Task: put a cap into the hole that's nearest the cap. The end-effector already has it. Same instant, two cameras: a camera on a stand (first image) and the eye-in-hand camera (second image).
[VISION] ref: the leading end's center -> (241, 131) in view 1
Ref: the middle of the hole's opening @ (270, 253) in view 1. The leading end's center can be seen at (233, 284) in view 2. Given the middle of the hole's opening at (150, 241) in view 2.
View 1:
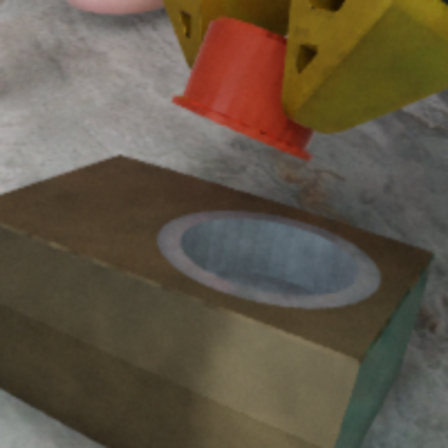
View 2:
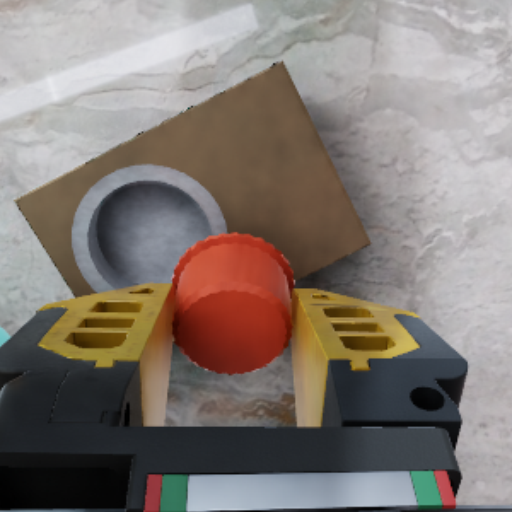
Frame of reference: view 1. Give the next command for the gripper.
Tilt the cap's rear end 14 deg left and 12 deg closer to the camera, pivoting on its leading end. Move the cap 1.00 cm right and 2.30 cm closer to the camera. Then push it straight in.
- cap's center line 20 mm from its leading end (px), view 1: (276, 46)
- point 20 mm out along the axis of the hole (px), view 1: (288, 154)
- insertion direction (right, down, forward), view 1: [-0.08, 0.91, 0.41]
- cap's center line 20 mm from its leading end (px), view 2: (232, 331)
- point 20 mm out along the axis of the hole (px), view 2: (141, 260)
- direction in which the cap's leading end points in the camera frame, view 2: [-0.07, -0.57, 0.82]
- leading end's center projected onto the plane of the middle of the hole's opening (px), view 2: (234, 267)
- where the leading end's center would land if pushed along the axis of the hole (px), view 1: (229, 205)
